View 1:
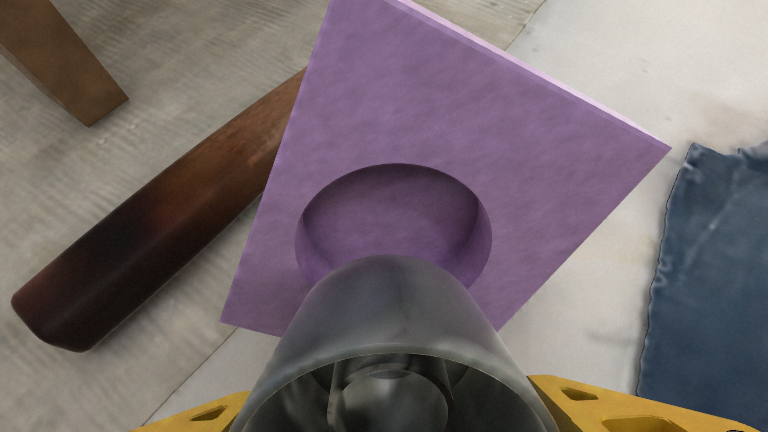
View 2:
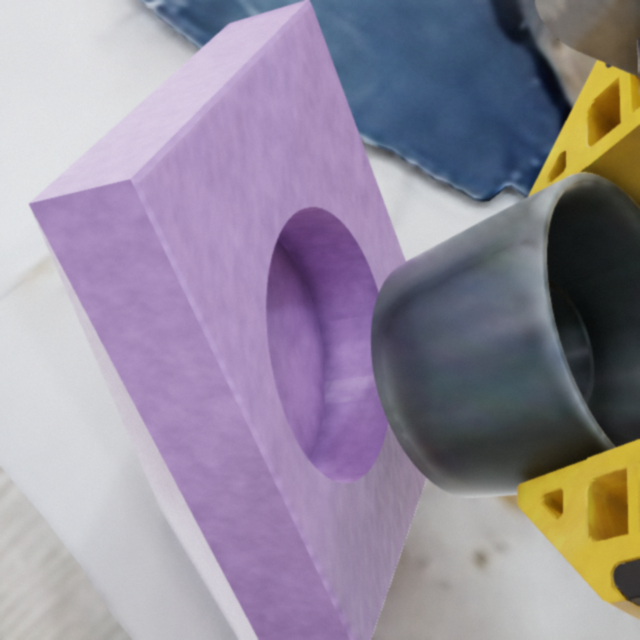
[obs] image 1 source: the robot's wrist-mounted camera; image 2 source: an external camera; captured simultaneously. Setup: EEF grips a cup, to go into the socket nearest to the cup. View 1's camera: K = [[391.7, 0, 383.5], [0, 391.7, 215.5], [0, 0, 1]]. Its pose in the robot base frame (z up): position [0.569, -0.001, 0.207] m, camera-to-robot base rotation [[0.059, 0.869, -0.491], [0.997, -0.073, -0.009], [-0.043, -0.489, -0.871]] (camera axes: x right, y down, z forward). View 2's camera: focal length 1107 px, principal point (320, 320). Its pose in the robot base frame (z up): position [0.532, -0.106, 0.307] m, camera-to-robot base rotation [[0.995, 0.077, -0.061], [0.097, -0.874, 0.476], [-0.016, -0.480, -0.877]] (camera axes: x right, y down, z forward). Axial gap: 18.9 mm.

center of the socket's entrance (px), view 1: (393, 251)
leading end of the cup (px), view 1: (388, 337)
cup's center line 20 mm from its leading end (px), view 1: (390, 390)
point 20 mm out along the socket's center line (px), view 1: (398, 302)
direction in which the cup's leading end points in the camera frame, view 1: [-0.01, -0.31, 0.95]
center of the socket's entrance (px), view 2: (335, 343)
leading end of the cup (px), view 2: (445, 377)
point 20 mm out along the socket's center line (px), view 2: (424, 330)
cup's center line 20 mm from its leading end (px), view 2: (525, 354)
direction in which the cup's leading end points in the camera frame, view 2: [-0.72, 0.26, 0.64]
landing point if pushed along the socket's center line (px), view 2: (364, 387)
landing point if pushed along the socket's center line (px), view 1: (385, 288)
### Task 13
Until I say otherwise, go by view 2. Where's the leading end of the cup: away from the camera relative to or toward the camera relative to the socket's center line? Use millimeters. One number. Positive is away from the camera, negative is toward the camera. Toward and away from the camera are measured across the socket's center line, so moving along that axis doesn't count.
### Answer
11.4
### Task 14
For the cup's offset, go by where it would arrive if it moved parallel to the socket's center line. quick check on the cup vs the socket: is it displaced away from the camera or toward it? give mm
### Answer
away from the camera, 11.4 mm
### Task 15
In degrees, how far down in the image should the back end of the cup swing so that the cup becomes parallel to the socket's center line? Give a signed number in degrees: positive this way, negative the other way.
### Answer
8
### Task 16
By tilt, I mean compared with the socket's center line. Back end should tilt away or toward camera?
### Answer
away
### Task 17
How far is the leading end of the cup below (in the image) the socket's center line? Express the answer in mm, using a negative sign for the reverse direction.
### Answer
10.1
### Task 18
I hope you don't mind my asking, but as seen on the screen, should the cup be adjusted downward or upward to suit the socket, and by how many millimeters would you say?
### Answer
Upward, 10.1 mm
